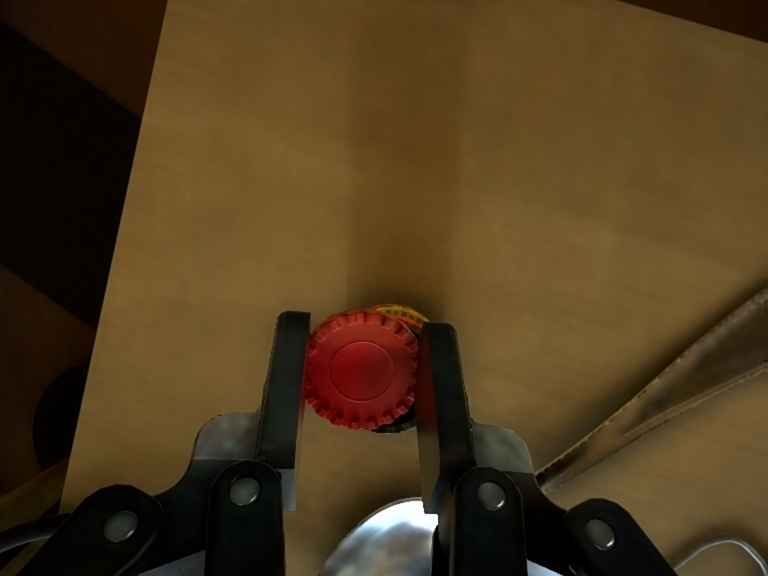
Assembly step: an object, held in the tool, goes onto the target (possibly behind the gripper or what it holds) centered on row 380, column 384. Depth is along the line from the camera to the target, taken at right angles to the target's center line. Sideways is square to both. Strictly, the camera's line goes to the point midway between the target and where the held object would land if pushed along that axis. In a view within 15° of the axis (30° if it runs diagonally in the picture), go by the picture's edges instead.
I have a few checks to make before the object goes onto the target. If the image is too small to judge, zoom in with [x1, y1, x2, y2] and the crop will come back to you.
[220, 170, 480, 430]
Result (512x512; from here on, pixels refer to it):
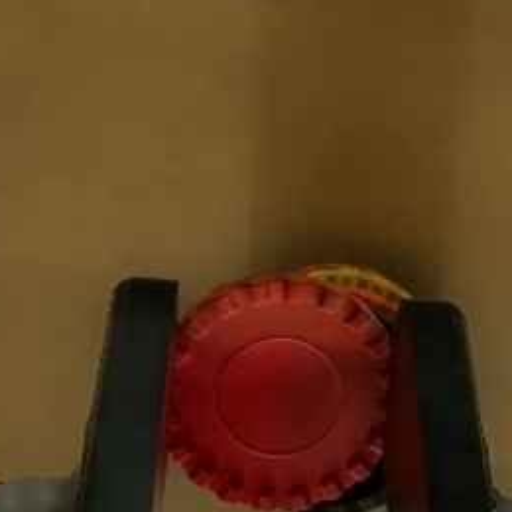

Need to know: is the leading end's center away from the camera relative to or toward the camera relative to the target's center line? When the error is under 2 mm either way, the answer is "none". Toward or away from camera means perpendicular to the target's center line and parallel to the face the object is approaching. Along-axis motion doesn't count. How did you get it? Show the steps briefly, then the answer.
Leading end at (278, 385), target at (323, 413)
Gap along the axis ≈ 6.6 mm
Pushed straight on, it lands at (286, 370)
Its miss has a component of 23.7 px toward the camera
Scale that way ≈ 6.85 px/mm
Offset = 23.7 / 6.85 = 3.5 mm
=> Toward

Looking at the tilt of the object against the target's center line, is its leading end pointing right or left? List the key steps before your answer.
Leading end at (278, 385)
10 mm back along its center line: (281, 416)
If it were straight, that would be at (265, 410)
The difference has a component of 17.4 px right
At about 8.13 px/mm, that's 17.4 / 8.13 = 2.1 mm
Its tail end leans asin(2.1 / 10) = 12° that way, so its leading end points left
=> Left
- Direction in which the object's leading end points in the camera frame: [-0.08, -0.24, 0.97]
